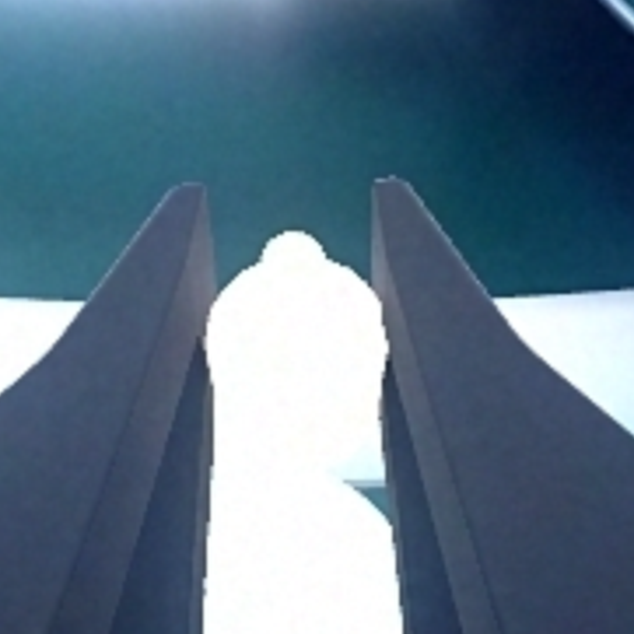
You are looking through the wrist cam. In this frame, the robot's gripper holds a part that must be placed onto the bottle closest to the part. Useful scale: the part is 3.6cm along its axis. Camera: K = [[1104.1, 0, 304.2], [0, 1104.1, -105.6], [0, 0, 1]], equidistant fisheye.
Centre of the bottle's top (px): [267, 531]
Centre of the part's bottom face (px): [299, 394]
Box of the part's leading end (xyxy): [217, 320, 382, 472]
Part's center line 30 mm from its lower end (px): [284, 282]
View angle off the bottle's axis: 23°
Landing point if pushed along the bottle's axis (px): [281, 467]
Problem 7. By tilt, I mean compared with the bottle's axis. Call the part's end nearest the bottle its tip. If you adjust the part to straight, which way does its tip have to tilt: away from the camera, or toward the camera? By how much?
Toward the camera, 13 degrees
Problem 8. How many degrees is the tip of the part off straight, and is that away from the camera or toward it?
13°, away from the camera
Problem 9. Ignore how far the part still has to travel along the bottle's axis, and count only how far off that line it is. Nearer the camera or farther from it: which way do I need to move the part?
Nearer the camera.
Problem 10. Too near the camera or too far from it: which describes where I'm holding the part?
Too far from it.
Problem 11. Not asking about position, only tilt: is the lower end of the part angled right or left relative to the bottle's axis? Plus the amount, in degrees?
Right, 6°
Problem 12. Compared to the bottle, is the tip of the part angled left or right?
Right.
